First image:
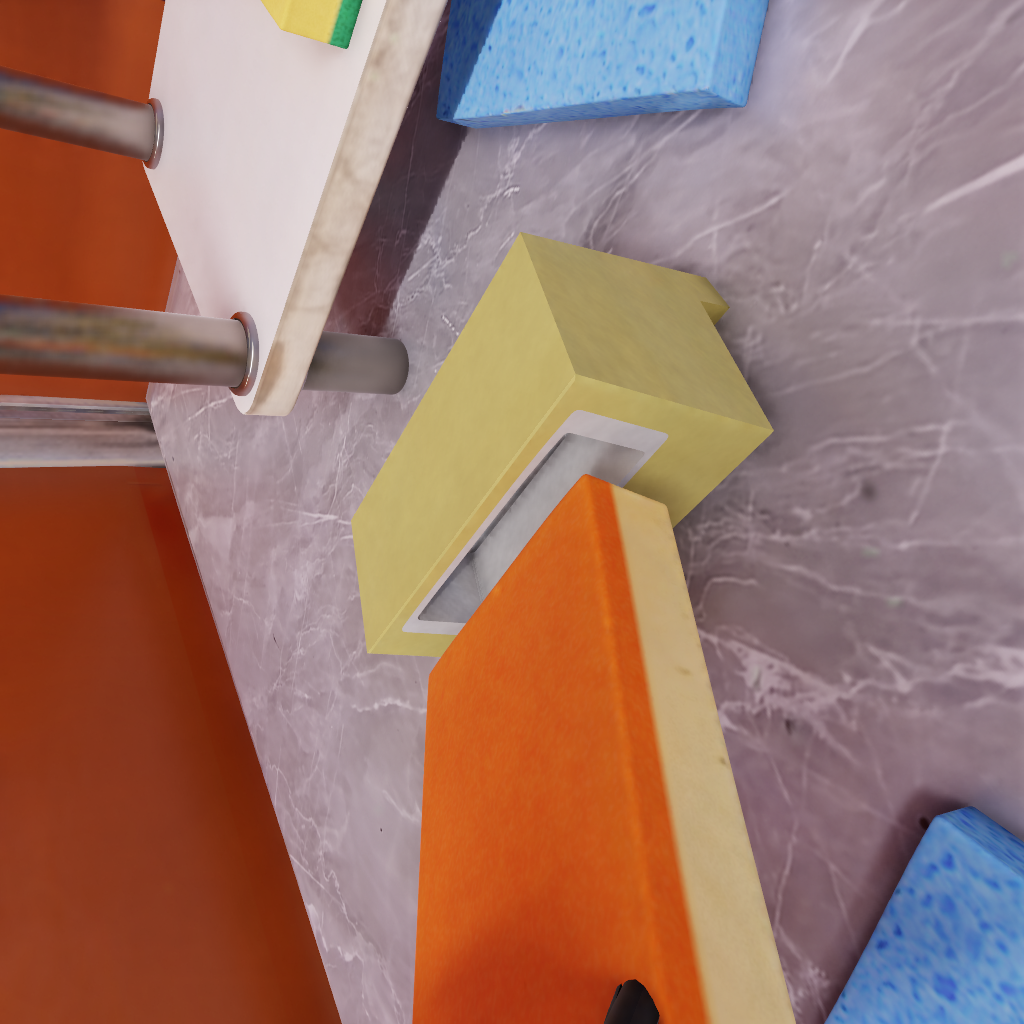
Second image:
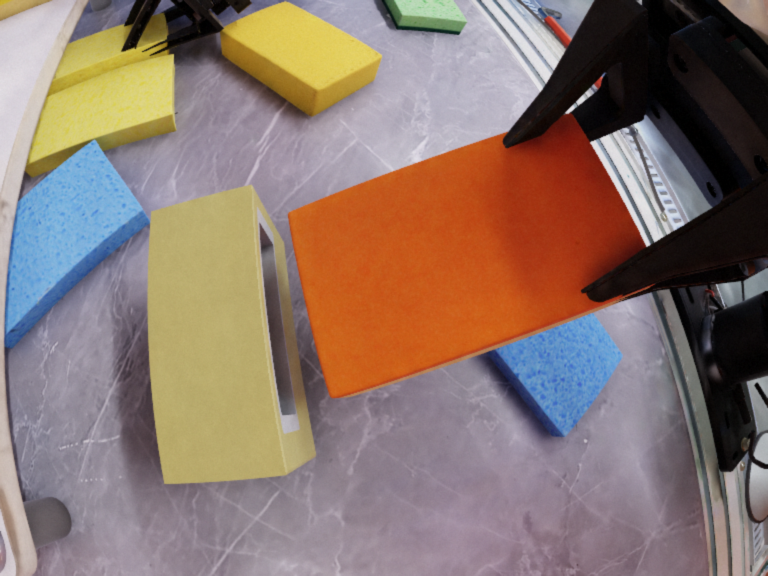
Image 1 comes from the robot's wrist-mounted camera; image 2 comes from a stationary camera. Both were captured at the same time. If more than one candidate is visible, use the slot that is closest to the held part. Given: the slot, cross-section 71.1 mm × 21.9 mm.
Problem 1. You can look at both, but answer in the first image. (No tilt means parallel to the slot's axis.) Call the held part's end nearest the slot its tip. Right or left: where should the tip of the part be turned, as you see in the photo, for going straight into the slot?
left
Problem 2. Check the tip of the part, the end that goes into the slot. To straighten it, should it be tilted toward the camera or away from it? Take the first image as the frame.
Toward the camera
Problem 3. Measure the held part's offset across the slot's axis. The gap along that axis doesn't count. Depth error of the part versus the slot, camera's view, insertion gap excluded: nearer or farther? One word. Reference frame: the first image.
nearer
